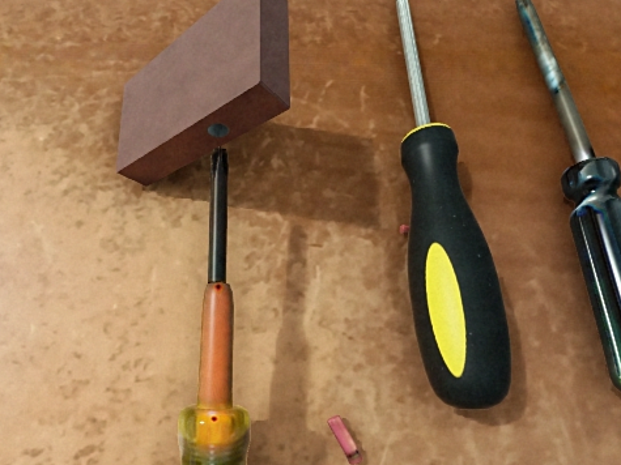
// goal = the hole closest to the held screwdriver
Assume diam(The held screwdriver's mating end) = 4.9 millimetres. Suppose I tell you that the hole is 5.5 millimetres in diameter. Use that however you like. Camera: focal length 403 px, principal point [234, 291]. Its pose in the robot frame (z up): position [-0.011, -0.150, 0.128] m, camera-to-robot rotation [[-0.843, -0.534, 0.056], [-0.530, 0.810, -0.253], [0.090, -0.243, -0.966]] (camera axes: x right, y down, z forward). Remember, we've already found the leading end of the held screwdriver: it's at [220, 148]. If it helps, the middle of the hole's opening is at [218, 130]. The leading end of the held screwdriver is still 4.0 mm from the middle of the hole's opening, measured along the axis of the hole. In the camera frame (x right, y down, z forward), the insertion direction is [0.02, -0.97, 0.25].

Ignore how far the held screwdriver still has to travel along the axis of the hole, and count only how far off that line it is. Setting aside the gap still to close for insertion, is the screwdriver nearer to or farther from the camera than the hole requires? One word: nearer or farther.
farther
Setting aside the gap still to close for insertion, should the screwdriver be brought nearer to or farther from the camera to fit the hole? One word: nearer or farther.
nearer
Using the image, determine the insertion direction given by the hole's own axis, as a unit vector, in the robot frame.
[0.52, -0.86, 0.00]
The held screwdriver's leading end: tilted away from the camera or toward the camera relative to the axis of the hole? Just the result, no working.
Toward
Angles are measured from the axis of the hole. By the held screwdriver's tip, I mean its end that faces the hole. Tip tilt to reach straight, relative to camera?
5.7° away from the camera.
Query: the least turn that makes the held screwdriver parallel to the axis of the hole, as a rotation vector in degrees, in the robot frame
[5, 3, 0]
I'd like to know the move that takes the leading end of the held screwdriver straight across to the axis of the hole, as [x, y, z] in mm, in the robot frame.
[0.6, 0.4, 2.2]
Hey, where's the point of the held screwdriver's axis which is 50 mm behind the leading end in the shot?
[214, 333]
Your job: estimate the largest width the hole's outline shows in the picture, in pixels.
20 px
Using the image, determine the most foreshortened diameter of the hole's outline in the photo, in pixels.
13 px
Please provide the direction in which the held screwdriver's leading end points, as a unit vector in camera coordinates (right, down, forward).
[0.02, -0.99, 0.15]
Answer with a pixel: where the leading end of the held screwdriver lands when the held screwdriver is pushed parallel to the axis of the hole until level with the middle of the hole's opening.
[220, 135]
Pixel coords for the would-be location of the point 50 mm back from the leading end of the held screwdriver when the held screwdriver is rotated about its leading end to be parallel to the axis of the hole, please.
[214, 331]
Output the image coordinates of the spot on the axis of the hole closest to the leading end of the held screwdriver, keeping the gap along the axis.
[217, 143]
